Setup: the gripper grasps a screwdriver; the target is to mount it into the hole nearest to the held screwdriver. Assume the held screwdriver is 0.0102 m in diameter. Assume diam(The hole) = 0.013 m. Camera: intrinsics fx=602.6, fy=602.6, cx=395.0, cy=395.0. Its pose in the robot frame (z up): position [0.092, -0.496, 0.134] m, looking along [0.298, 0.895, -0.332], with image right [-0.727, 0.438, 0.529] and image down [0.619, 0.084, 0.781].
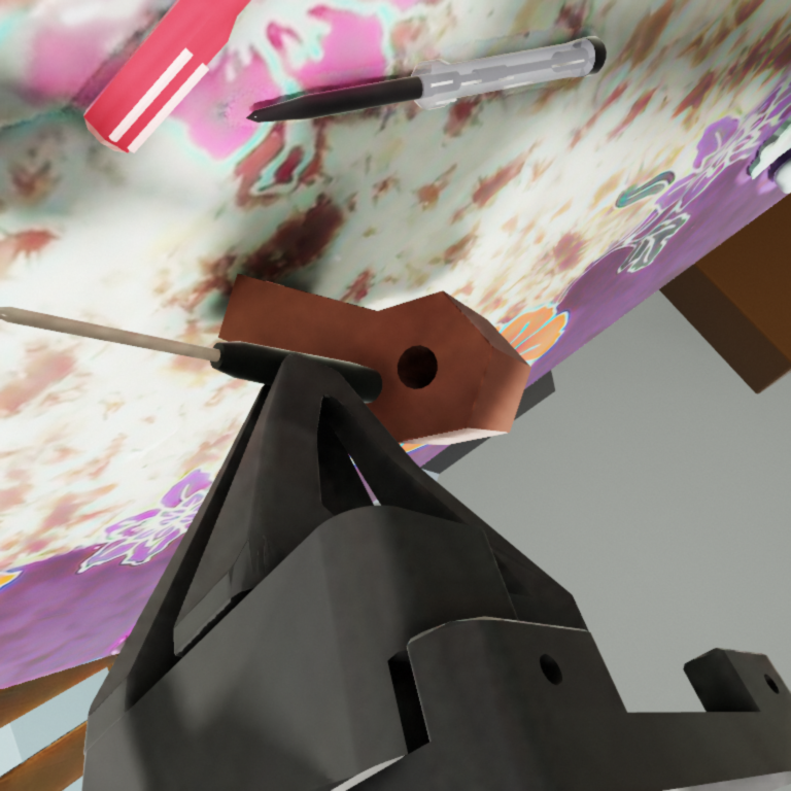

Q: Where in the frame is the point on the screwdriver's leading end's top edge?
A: [378, 371]
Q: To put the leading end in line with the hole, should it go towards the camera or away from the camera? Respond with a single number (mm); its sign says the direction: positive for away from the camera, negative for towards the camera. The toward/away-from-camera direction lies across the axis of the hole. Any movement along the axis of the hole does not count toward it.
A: -3.8
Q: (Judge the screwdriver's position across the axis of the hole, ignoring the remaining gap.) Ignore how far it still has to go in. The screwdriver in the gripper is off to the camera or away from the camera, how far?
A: Away from the camera, 3.8 mm.
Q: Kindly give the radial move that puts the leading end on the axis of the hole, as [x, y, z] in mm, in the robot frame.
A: [-9.0, 0.0, -2.2]
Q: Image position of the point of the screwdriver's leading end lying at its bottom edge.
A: [371, 402]
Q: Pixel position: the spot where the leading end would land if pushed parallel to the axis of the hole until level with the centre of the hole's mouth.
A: [398, 391]
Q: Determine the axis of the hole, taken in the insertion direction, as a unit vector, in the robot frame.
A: [0.00, 1.00, 0.00]
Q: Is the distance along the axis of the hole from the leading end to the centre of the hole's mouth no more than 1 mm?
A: No
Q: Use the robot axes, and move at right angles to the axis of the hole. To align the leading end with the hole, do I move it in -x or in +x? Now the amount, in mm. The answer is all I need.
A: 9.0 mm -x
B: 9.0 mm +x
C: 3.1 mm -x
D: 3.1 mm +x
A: A
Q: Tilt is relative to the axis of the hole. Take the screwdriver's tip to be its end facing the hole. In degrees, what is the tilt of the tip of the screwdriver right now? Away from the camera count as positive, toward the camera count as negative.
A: -17°
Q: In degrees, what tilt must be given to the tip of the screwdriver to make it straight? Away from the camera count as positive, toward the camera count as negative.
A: +17°
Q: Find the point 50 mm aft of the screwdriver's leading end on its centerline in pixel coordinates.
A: [212, 354]
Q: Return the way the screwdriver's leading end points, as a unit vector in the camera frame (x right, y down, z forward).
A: [0.68, 0.13, 0.72]
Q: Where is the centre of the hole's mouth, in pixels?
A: [417, 367]
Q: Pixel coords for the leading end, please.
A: [374, 386]
